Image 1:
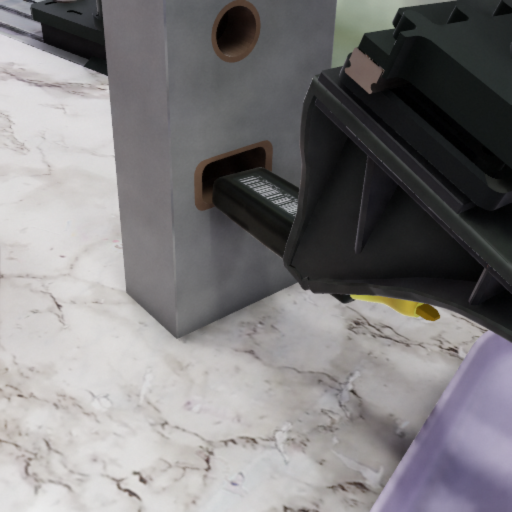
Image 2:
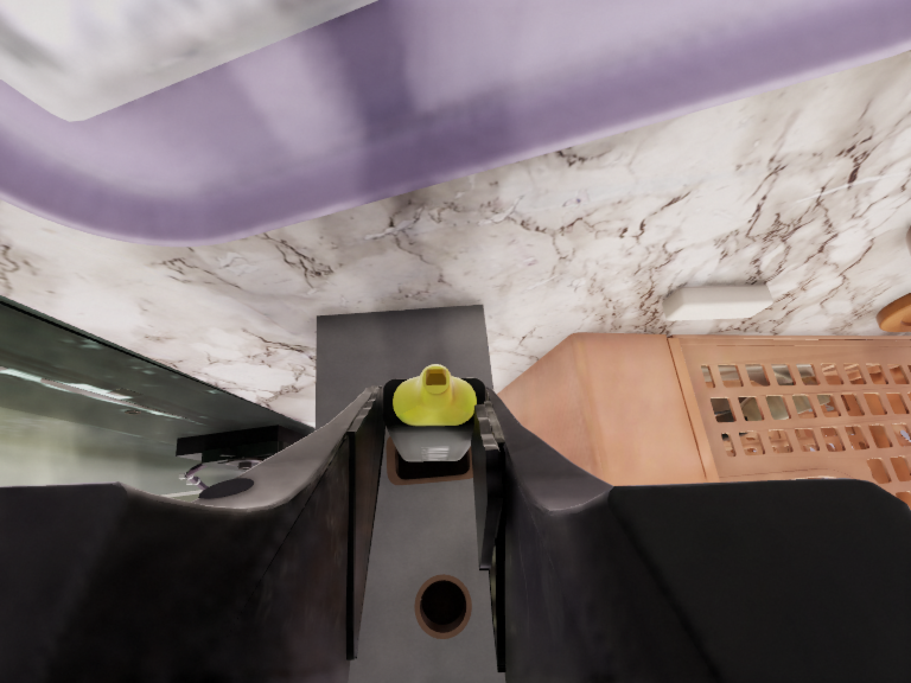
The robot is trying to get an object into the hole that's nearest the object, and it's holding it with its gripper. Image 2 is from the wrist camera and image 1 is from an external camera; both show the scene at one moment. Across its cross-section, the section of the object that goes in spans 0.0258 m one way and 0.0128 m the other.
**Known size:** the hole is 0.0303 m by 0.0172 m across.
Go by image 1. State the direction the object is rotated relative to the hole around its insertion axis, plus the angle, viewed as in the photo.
clockwise, 4°
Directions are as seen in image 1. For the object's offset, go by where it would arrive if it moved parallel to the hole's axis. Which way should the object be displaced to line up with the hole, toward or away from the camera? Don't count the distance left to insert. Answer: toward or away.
toward
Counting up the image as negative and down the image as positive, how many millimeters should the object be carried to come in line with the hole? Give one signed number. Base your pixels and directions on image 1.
-2.8 mm
